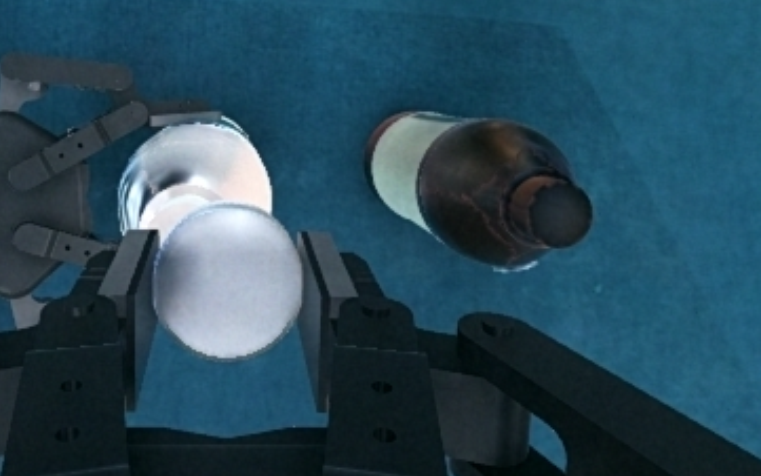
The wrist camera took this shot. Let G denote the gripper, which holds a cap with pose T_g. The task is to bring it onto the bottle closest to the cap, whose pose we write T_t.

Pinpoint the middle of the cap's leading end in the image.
x=228, y=266
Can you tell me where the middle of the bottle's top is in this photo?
x=184, y=244
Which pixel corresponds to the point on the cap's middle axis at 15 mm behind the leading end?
x=227, y=285
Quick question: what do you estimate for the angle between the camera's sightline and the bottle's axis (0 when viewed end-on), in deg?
13°
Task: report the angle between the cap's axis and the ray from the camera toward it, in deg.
15°
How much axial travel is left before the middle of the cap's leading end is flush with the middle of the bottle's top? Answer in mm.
Hard to tell when looking along the axis: probably 27 to 49 mm. A side view would settle it.
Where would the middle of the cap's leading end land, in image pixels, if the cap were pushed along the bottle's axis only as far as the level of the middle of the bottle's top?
x=226, y=229
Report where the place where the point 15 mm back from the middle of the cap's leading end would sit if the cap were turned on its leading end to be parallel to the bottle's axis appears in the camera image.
x=228, y=284
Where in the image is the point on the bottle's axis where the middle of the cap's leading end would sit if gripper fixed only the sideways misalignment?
x=174, y=285
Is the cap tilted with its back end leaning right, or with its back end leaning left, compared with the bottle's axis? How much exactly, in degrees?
left, 1°
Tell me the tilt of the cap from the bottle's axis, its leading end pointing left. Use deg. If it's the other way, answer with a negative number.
-1
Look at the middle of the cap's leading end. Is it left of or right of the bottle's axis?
right
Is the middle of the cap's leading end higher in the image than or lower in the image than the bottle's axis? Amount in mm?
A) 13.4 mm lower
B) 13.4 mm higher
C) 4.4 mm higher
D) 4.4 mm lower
C
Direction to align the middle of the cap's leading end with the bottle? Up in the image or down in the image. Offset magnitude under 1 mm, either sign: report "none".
down
